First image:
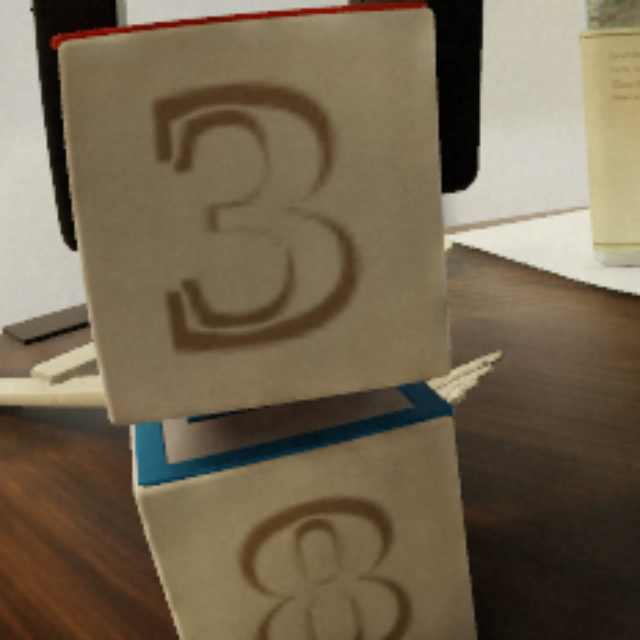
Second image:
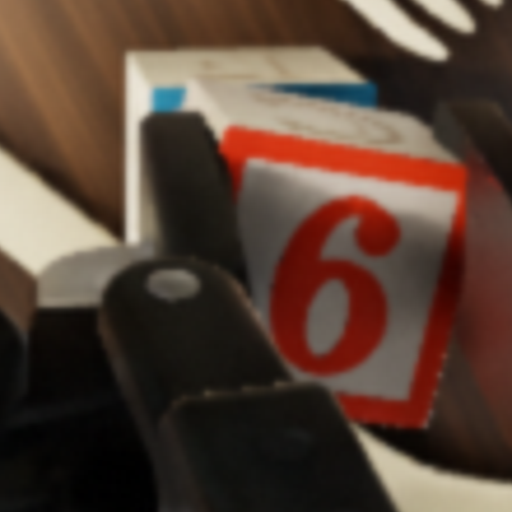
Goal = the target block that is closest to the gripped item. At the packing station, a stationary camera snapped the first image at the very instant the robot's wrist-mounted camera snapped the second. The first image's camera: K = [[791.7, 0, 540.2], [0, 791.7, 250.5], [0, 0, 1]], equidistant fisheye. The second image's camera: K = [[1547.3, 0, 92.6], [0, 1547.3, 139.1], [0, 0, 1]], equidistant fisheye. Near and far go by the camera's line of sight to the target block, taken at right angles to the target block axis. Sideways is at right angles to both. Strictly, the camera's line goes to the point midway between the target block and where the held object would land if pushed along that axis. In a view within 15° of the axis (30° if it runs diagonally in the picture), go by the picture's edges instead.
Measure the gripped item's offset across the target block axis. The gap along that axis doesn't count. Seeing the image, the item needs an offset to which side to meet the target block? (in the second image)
The left
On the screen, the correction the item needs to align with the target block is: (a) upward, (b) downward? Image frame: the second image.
(a) upward
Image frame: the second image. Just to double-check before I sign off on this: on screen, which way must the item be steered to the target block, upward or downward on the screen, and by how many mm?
Upward, 1.0 mm
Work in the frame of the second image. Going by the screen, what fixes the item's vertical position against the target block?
Bring it higher
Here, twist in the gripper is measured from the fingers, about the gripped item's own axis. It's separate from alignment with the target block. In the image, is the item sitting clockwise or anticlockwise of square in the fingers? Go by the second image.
clockwise
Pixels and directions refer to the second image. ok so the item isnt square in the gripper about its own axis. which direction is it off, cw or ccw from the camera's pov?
cw
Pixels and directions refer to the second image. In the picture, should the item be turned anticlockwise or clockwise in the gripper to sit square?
anticlockwise
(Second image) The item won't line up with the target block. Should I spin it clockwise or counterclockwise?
Spin it 11° counterclockwise.
